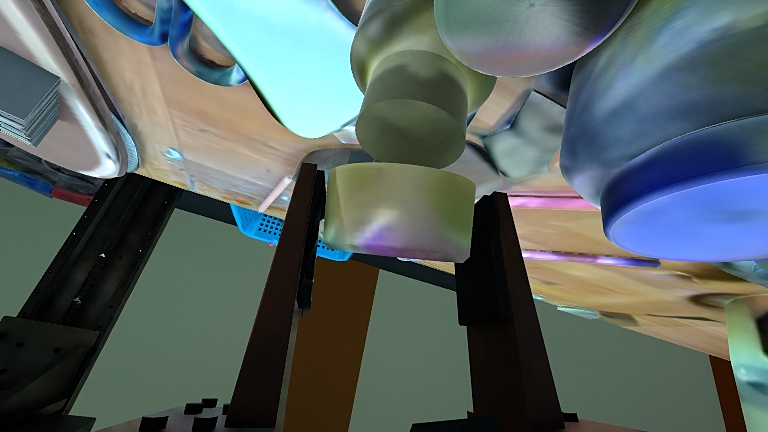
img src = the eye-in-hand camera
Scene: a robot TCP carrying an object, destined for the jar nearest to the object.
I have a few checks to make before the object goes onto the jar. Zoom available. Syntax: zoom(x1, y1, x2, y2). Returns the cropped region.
zoom(320, 70, 580, 330)
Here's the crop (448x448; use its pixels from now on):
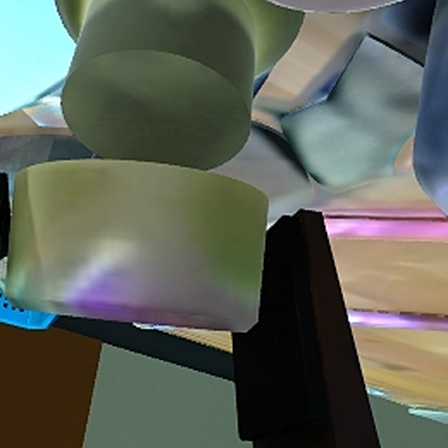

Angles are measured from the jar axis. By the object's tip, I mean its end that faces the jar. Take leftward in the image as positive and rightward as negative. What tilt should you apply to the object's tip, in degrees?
-5°

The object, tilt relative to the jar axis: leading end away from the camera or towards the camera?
Towards

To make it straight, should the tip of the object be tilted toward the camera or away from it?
The tip should be tilted 18° away from the camera.

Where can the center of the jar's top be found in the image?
(154, 122)

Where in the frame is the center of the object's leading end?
(139, 197)

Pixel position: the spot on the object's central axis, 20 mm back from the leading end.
(128, 303)

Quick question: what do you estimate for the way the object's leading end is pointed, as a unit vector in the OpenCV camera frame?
[0.10, -0.99, 0.10]

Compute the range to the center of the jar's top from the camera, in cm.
11.0 cm

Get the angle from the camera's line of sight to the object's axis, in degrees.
78°

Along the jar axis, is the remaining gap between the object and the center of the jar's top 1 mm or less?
No

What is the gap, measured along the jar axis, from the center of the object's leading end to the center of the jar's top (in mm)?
17.7 mm

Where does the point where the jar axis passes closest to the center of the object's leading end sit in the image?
(140, 197)

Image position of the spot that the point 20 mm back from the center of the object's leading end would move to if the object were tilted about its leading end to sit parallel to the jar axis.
(121, 295)

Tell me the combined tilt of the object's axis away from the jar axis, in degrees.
19°

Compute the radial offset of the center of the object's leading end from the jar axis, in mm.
0.2 mm
